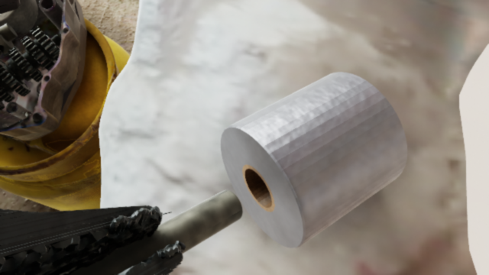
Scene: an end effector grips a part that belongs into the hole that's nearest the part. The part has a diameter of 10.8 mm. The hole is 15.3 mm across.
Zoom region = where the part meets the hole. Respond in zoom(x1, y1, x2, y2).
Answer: zoom(100, 75, 300, 275)
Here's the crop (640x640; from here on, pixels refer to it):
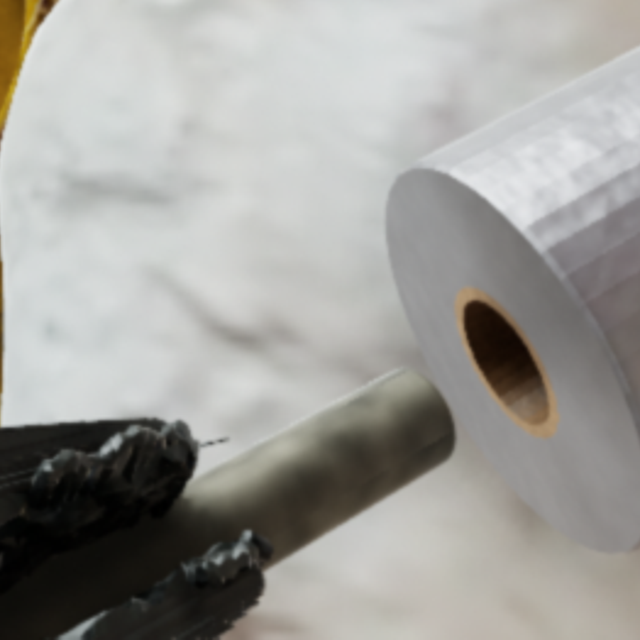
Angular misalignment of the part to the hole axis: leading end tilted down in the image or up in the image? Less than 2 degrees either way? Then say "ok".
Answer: ok
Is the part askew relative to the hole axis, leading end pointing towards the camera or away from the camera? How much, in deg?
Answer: away, 14 degrees
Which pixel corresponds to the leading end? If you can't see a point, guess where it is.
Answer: [424, 413]
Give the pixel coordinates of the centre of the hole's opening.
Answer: [504, 363]
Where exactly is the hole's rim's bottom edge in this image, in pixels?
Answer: [542, 425]
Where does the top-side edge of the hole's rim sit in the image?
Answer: [468, 301]
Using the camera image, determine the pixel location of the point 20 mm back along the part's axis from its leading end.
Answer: [267, 502]
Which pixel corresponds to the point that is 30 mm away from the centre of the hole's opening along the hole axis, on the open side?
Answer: [262, 509]
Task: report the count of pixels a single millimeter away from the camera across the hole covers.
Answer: 3.4
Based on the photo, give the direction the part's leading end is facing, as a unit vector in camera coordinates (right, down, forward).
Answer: [0.73, -0.33, 0.60]
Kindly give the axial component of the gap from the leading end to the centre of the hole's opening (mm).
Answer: 10.8 mm
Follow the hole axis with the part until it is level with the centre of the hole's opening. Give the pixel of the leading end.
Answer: [506, 363]
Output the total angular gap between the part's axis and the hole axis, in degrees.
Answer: 14 degrees
